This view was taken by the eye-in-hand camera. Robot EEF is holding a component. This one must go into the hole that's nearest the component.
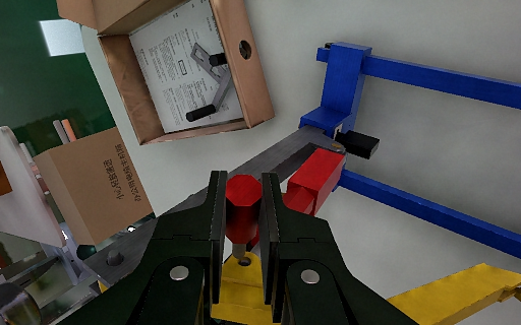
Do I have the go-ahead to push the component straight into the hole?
No. Tilt the component's rear end 25° further from the camera, pivoting on its leading end. Shift the component 3.1 mm to the right and 7.5 mm further from the camera. Then guide it straight in.
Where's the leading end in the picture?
[238, 254]
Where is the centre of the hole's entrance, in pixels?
[244, 260]
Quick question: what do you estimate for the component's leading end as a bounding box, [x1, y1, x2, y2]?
[232, 248, 244, 260]
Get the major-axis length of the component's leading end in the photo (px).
12
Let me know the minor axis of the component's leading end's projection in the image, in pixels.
11
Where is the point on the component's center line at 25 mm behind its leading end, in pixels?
[240, 230]
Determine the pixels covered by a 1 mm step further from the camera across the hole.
1.5
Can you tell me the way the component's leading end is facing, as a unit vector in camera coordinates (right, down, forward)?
[-0.08, 0.59, 0.80]
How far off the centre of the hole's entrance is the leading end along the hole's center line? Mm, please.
11.3 mm
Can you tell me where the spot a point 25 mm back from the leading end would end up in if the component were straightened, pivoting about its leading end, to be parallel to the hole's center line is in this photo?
[241, 209]
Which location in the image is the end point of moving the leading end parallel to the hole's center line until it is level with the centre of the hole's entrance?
[237, 271]
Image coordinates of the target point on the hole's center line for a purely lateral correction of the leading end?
[246, 243]
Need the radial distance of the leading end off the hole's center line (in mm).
8.1
